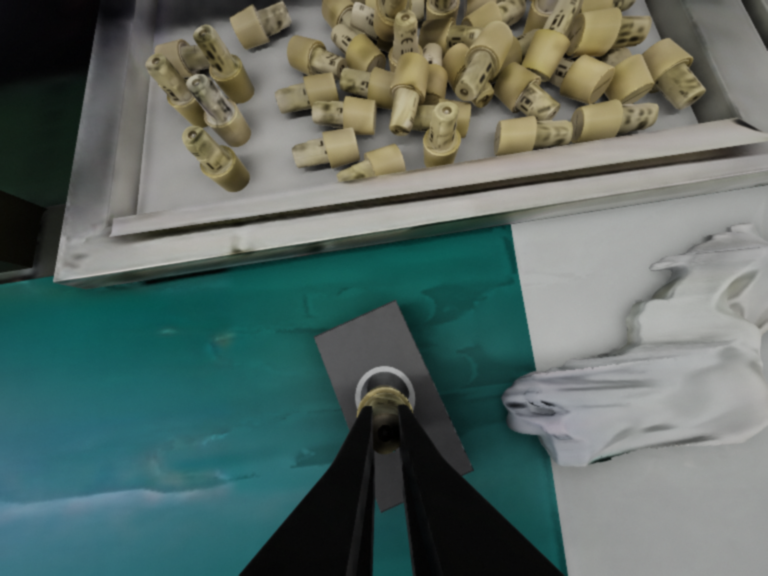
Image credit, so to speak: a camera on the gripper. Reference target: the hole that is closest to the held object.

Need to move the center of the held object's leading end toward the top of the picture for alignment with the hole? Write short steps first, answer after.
Leading end at (384, 407), hole at (384, 397)
Gap along the axis ≈ 2.2 mm
Pushed straight in, it lands at (385, 406)
Its miss has a component of 9.1 px toward the bottom of the picture
Scale that way ≈ 2.27 px/mm
Offset = 9.1 / 2.27 = 4.0 mm
Answer: yes

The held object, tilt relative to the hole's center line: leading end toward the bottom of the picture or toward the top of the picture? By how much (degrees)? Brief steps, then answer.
Leading end at (384, 407)
30 mm back along its center line: (385, 424)
If it were straight, that would be at (378, 425)
The difference has a component of 1.1 px toward the top of the picture
At about 3.01 px/mm, that's 1.1 / 3.01 = 0.4 mm
Its back end leans asin(0.4 / 30) = 1° that way, so its leading end points toward the bottom of the picture
Answer: 1° down

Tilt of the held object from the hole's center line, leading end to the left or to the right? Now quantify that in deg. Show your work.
Leading end at (384, 407)
30 mm back along its center line: (385, 424)
If it were straight, that would be at (378, 425)
The difference has a component of 7.4 px to the right
At about 2.8 px/mm, that's 7.4 / 2.8 = 2.6 mm
Its back end leans asin(2.6 / 30) = 5° that way, so its leading end points to the left
Answer: 5° left

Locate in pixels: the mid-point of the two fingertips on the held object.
(385, 419)

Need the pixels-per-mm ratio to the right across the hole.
2.1

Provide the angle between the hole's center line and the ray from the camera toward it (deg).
10

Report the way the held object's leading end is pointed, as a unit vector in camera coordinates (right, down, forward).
[-0.01, 0.20, 0.98]
